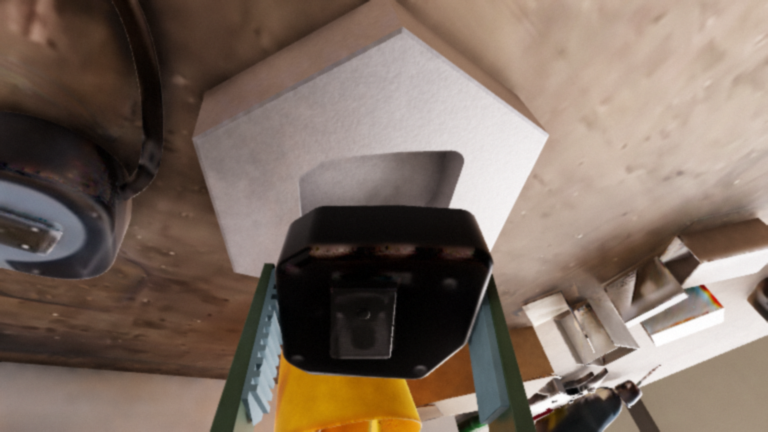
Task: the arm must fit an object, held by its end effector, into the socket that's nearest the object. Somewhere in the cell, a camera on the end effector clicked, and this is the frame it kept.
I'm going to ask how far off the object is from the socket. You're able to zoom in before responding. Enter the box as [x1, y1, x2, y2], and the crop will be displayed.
[240, 112, 560, 432]
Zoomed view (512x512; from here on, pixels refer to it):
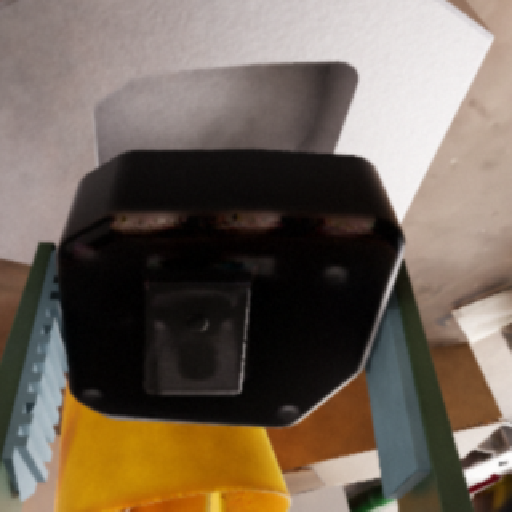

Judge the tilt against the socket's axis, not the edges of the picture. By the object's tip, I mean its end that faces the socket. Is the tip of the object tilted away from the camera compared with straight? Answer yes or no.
yes

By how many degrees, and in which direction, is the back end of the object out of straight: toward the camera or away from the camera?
15°, toward the camera

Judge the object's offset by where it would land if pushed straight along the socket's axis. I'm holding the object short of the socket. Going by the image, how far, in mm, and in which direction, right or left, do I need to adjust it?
6 mm, right

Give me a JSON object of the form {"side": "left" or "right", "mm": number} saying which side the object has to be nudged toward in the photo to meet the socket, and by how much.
{"side": "right", "mm": 6}

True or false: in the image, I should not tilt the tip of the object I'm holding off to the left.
False
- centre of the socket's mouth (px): [220, 157]
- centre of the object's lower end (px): [219, 253]
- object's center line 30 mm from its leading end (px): [219, 343]
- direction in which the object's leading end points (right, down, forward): [-0.01, -0.55, 0.83]
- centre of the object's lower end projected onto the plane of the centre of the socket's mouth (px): [201, 160]
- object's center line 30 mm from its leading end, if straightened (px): [240, 359]
